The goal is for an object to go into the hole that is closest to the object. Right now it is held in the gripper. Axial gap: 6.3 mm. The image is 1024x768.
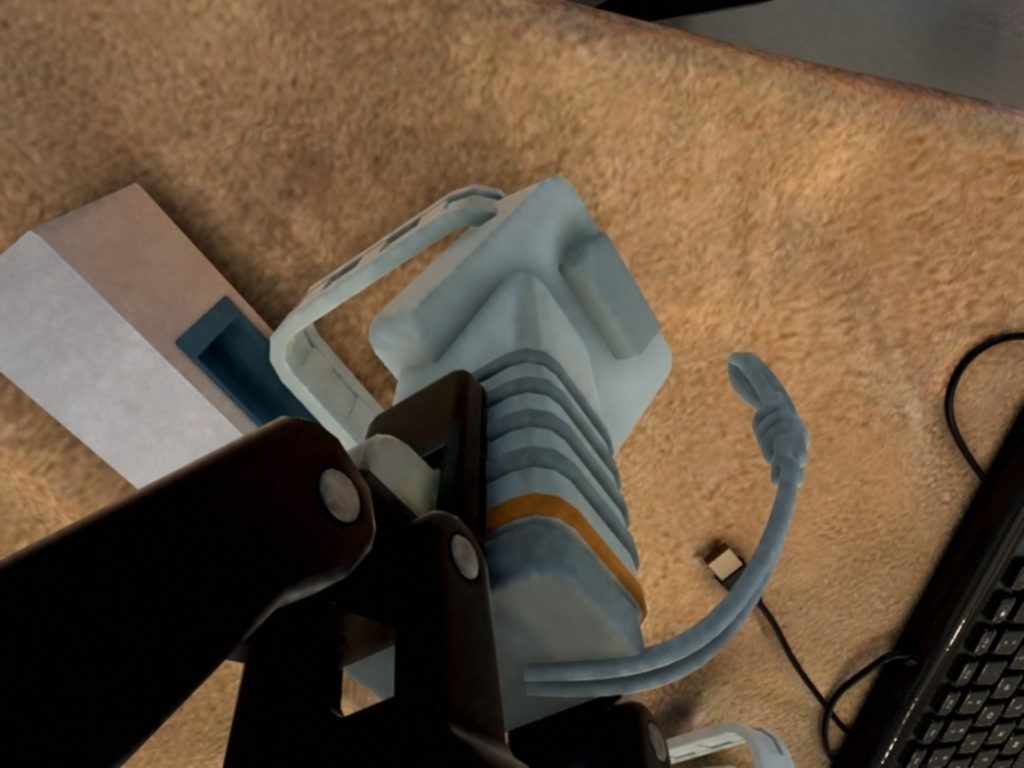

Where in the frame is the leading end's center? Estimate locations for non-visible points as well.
(351, 422)
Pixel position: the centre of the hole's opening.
(315, 435)
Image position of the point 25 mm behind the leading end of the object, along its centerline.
(417, 384)
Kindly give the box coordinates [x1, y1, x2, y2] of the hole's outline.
[196, 314, 405, 551]
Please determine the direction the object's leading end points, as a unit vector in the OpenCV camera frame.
[-0.84, 0.46, 0.29]
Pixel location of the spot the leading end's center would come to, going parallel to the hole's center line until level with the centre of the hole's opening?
(335, 432)
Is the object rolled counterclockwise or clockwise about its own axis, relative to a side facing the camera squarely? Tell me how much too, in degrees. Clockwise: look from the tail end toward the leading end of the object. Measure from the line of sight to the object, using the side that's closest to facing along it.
20 degrees counterclockwise
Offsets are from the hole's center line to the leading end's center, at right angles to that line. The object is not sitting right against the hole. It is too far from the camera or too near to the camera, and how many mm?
Too far from the camera, by 10 mm.
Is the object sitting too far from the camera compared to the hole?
Yes
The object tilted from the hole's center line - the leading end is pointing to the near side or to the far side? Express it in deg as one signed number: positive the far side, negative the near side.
-1
